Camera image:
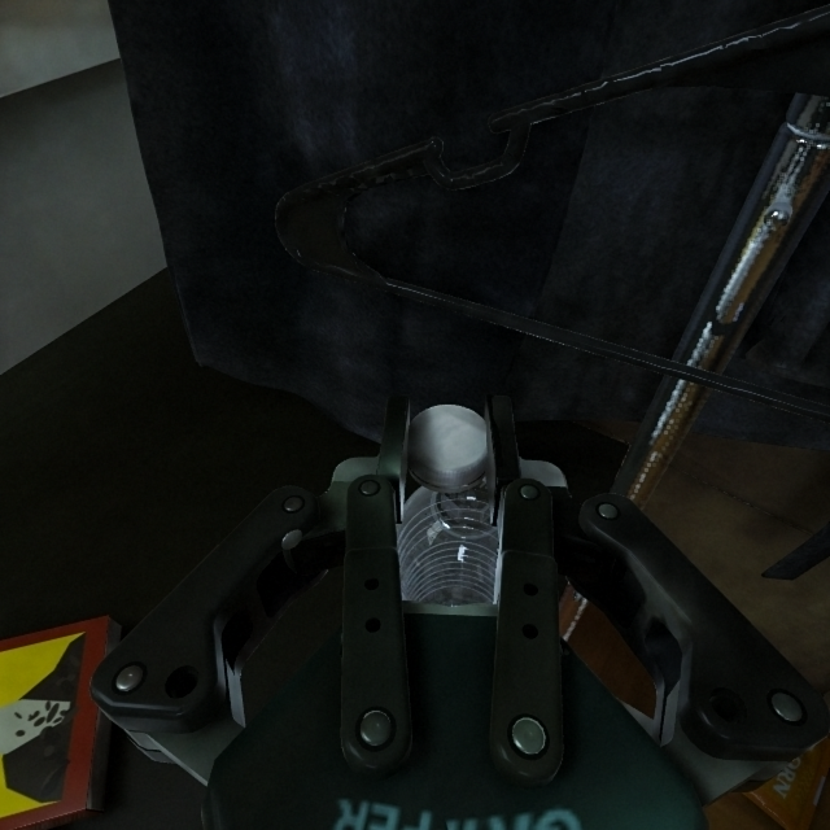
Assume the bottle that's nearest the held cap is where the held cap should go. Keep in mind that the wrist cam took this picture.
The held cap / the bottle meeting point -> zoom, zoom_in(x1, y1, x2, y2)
zoom_in(350, 370, 550, 570)
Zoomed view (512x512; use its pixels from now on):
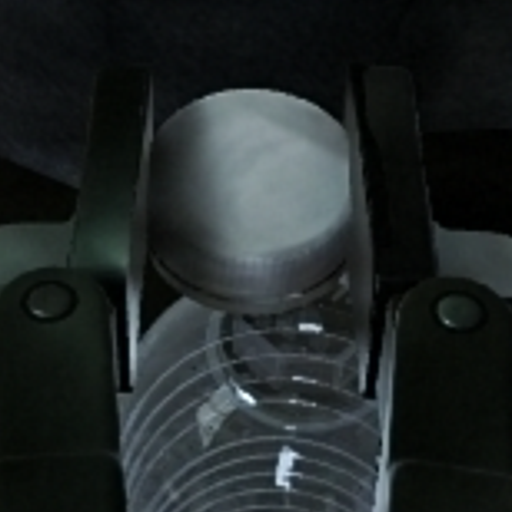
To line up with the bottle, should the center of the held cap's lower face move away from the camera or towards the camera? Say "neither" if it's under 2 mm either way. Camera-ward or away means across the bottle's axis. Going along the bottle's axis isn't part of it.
away
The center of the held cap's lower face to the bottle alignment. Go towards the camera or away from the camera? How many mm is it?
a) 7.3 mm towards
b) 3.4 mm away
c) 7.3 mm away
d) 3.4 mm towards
b
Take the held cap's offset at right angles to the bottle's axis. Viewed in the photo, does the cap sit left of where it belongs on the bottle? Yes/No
Yes
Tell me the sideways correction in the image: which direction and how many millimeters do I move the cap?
Right, 8.4 mm
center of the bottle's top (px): (308, 297)
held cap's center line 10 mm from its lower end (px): (252, 176)
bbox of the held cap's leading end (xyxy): [142, 140, 359, 315]
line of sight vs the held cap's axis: 36°
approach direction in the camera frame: [0.03, 0.65, 0.76]
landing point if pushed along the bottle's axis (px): (247, 313)
